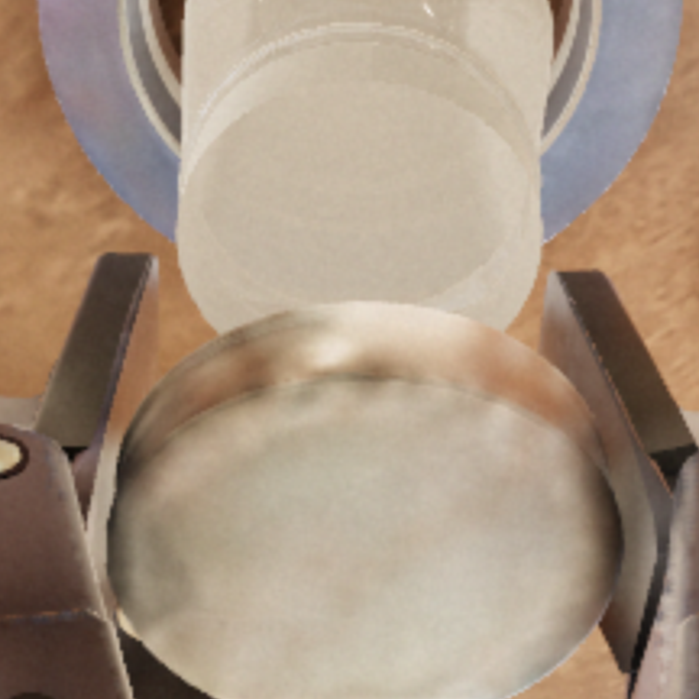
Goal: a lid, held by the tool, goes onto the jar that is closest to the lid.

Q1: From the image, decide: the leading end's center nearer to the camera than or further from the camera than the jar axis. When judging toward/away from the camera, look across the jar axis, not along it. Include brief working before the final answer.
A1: Leading end at (362, 505), jar at (358, 250)
Gap along the axis ≈ 18.9 mm
Pushed straight on, it lands at (362, 382)
Its miss has a component of 131.4 px further from the camera
Scale that way ≈ 7.9 px/mm
Offset = 131.4 / 7.9 = 16.6 mm
So: further
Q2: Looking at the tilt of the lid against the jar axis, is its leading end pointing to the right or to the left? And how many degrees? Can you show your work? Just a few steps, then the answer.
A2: Leading end at (362, 505)
10 mm back along its center line: (363, 578)
If it were straight, that would be at (362, 583)
The difference has a component of 0.8 px to the right
At about 11.88 px/mm, that's 0.8 / 11.88 = 0.1 mm
Its back end leans asin(0.1 / 10) = 1° that way, so its leading end points to the left
So: left, 1 degree
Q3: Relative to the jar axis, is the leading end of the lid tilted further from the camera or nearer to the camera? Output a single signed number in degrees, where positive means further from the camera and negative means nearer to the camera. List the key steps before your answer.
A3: Leading end at (362, 505)
10 mm back along its center line: (363, 578)
If it were straight, that would be at (362, 583)
The difference has a component of 4.8 px nearer to the camera
At about 7.45 px/mm, that's 4.8 / 7.45 = 0.6 mm
Its back end leans asin(0.6 / 10) = 3° that way, so its leading end points further from the camera
So: +3
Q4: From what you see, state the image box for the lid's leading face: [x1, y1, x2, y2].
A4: [119, 298, 607, 661]
